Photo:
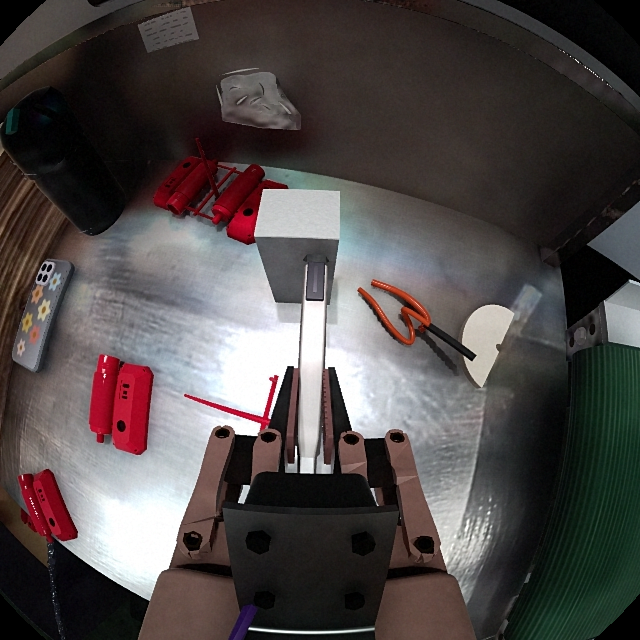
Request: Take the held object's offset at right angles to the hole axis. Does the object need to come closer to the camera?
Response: No.
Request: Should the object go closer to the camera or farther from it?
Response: Farther
